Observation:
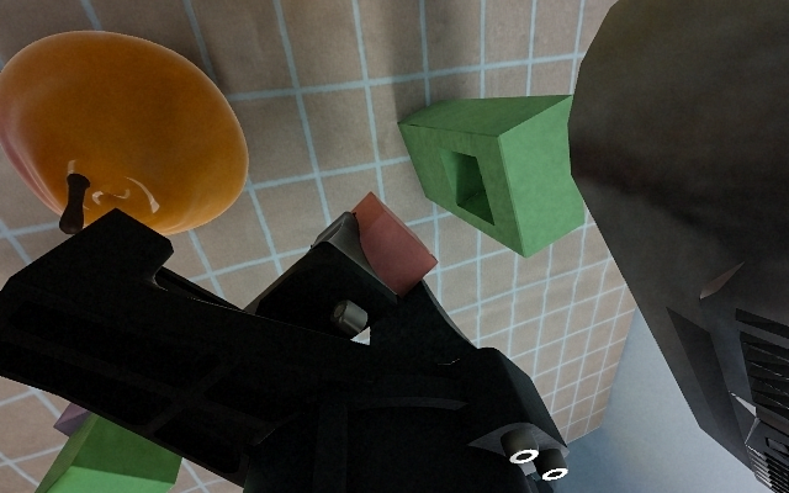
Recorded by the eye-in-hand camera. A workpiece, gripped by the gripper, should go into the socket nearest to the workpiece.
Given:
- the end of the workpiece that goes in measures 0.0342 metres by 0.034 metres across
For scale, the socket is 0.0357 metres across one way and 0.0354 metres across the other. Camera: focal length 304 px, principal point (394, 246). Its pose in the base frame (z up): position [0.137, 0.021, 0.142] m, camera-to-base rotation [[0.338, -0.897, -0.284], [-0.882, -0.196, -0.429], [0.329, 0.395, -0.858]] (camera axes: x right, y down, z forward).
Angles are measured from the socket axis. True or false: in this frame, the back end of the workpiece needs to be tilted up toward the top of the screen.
True
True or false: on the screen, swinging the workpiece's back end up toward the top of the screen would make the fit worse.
False
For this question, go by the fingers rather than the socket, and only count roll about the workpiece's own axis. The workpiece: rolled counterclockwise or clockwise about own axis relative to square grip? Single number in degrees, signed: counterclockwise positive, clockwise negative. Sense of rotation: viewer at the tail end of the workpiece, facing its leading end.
+2.5
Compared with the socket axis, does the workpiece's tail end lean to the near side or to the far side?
far side
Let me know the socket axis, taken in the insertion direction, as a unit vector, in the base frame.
[0.71, -0.71, 0.00]
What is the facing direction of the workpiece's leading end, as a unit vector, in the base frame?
[0.90, -0.44, 0.07]
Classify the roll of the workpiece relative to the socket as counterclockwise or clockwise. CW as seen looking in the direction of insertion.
counterclockwise
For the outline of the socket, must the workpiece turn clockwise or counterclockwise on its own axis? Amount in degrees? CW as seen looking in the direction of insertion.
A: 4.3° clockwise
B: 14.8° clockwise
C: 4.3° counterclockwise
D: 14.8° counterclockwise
A
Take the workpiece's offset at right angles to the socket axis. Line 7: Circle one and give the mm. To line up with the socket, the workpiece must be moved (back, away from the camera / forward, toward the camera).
Back, away from the camera, 8.9 mm
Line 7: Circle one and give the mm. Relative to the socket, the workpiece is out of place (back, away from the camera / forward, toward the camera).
Forward, toward the camera, 8.9 mm
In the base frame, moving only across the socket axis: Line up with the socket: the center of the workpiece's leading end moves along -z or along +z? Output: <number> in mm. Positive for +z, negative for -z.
-8.6
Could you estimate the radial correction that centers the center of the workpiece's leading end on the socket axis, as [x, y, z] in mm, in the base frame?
[-1.8, -1.8, -8.6]
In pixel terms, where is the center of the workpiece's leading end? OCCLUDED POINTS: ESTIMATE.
(403, 224)
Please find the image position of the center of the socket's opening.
(465, 185)
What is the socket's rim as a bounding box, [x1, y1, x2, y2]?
[437, 147, 495, 226]
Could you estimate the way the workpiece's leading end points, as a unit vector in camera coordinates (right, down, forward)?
[0.71, -0.69, -0.12]
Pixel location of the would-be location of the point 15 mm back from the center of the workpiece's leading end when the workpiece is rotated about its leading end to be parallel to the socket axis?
(374, 240)
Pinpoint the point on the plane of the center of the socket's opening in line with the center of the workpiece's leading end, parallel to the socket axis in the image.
(473, 184)
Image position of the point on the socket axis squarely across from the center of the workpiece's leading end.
(399, 222)
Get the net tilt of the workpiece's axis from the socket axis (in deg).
19.3
